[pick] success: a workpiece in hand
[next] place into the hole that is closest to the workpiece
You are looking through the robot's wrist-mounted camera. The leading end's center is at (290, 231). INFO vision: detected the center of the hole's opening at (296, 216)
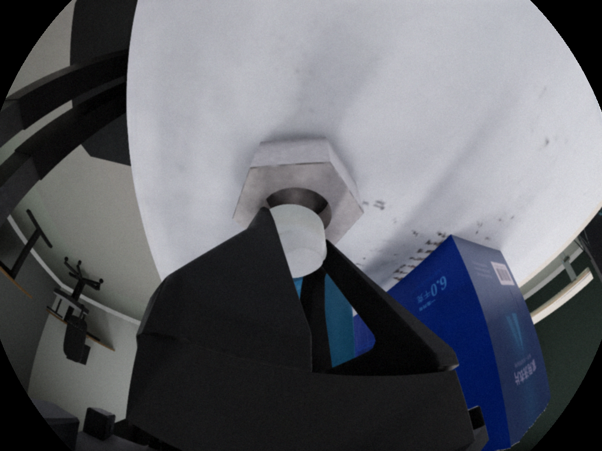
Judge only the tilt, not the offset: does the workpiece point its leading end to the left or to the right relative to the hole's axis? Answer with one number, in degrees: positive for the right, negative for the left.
0

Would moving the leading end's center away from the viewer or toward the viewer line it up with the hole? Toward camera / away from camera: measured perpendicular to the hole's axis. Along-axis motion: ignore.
Toward

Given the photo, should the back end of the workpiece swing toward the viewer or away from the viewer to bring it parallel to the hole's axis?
Away

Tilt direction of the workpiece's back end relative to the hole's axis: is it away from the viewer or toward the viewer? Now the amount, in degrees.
5° toward

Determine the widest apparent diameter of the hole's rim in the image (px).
71

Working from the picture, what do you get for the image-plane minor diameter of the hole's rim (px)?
52

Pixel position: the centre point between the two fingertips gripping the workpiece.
(289, 233)

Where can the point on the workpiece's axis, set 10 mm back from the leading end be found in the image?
(289, 246)

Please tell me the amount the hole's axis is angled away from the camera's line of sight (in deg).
44

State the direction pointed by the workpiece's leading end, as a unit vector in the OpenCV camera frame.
[0.01, -0.65, 0.76]

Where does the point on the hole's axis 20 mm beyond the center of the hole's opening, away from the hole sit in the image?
(294, 249)

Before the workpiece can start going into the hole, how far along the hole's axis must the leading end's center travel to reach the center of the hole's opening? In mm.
4.8 mm

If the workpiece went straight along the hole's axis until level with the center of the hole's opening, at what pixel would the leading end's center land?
(291, 224)

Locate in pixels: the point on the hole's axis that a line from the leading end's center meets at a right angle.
(295, 223)

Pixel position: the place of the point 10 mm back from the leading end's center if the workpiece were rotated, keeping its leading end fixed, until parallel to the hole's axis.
(289, 248)
